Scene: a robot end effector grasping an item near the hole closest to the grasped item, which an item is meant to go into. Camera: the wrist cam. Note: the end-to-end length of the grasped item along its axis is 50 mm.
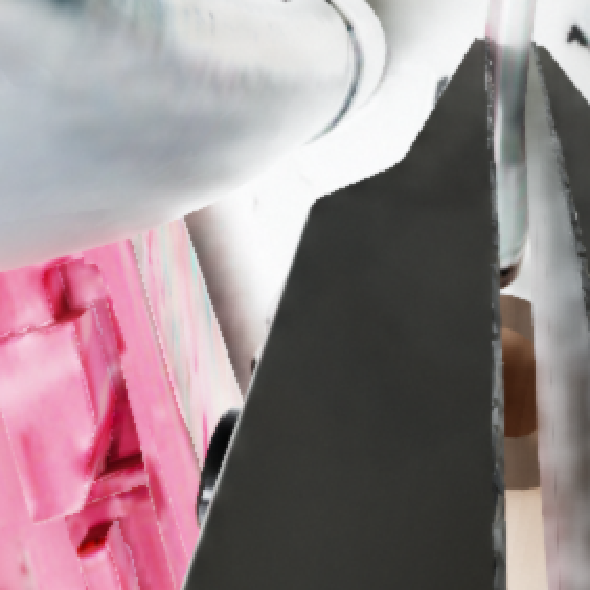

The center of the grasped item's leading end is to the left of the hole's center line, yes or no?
yes
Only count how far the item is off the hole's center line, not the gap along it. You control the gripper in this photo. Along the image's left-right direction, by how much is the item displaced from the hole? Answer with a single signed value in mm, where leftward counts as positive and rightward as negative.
+4 mm
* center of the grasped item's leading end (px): [483, 263]
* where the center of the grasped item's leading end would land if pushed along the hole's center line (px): [480, 286]
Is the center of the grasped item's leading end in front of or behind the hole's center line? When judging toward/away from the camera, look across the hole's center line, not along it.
behind
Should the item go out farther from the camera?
No
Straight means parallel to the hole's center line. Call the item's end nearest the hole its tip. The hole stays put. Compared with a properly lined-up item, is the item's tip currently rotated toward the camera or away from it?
The tip is rotated 9.9° toward the camera.
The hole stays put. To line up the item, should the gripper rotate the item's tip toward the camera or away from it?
Rotate the tip 9.9° away from the camera.
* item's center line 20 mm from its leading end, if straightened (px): [501, 131]
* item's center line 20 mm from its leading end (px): [504, 113]
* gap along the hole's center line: 4 mm
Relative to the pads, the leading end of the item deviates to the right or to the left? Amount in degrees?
1.7° left
